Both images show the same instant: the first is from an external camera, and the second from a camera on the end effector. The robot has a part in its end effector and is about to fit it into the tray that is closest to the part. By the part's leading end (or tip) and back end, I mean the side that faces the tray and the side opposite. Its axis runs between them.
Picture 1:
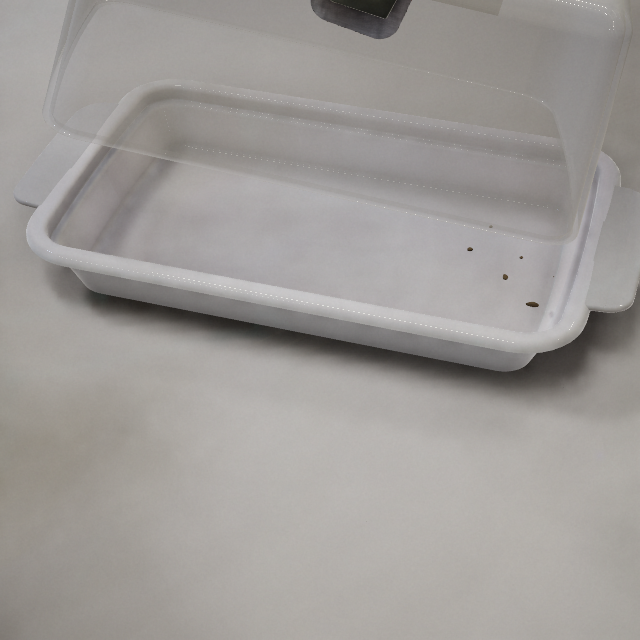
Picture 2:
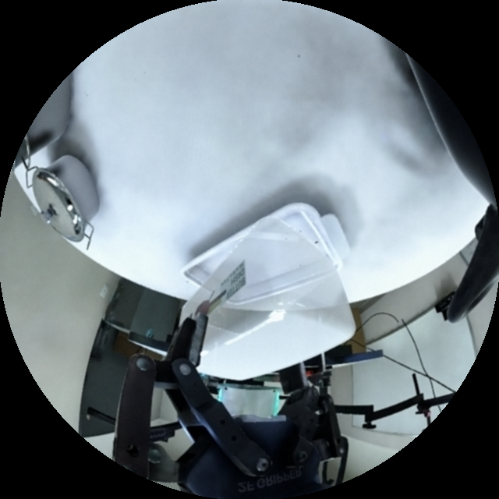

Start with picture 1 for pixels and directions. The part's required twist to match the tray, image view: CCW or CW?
CW
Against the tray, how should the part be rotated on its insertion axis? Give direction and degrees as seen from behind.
Clockwise 13.3°
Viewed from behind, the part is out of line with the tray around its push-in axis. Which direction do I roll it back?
Clockwise
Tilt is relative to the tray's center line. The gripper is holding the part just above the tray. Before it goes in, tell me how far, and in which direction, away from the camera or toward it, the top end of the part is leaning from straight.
3.7 degrees, away from the camera
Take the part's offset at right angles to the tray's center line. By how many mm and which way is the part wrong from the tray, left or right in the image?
3.0 mm left
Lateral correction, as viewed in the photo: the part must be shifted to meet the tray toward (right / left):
Right
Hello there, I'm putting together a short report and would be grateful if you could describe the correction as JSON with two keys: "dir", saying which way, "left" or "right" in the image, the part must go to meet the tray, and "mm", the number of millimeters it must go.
{"dir": "right", "mm": 3.0}
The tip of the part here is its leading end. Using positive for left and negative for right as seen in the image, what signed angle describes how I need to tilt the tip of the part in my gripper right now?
-12.8°
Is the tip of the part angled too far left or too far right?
Too far left
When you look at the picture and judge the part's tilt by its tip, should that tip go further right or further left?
The tip should go further right.
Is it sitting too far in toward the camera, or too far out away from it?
Too far out away from it
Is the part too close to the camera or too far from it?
Too far
